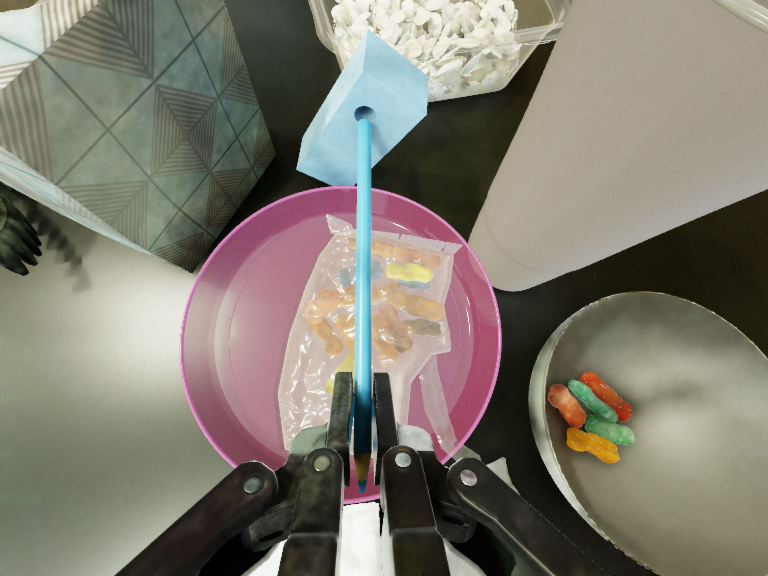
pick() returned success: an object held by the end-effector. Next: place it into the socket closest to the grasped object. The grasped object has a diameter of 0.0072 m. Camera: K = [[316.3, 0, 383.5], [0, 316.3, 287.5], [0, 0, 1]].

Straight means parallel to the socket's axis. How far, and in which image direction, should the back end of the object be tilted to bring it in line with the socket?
5° to the left

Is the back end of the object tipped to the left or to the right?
right

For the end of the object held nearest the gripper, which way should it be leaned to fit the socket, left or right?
left

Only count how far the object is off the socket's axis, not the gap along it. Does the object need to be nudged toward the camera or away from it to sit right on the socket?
Toward it

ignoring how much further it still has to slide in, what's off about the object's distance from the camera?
it's too far
